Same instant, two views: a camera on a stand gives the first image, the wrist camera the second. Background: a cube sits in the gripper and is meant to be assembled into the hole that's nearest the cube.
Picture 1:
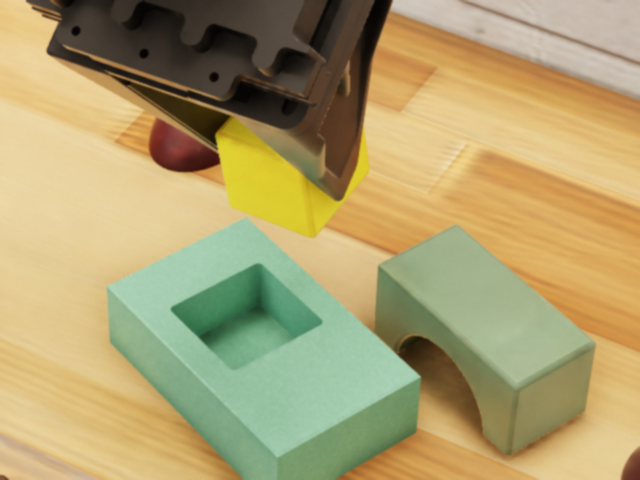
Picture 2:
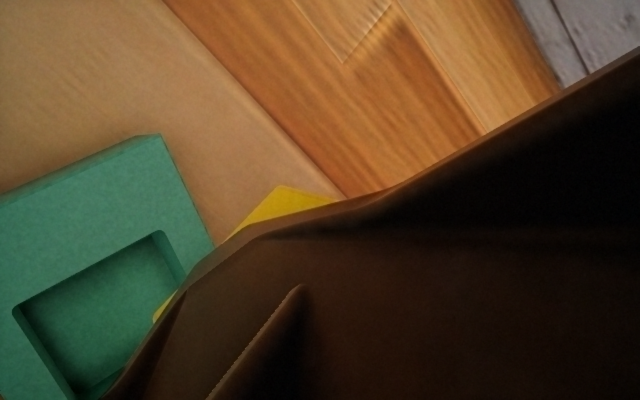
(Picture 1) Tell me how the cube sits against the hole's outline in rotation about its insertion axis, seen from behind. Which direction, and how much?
Counterclockwise, 19.5 degrees
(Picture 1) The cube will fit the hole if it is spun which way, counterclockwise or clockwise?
clockwise
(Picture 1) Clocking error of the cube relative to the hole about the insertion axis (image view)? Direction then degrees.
CCW 19.5 deg
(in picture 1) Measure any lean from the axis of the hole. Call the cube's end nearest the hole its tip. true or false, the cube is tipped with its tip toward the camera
false
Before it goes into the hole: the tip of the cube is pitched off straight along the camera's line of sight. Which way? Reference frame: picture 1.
Away from the lens
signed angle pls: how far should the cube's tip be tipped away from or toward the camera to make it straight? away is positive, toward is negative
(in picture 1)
-3.4°
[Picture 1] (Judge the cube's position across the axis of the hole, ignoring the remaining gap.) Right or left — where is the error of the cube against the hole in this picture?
Right
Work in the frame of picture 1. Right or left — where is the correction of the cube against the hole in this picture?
Left
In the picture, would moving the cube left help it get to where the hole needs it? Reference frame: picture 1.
Yes
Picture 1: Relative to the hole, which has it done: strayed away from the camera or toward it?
away
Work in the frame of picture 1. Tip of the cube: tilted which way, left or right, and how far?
7.9° to the right
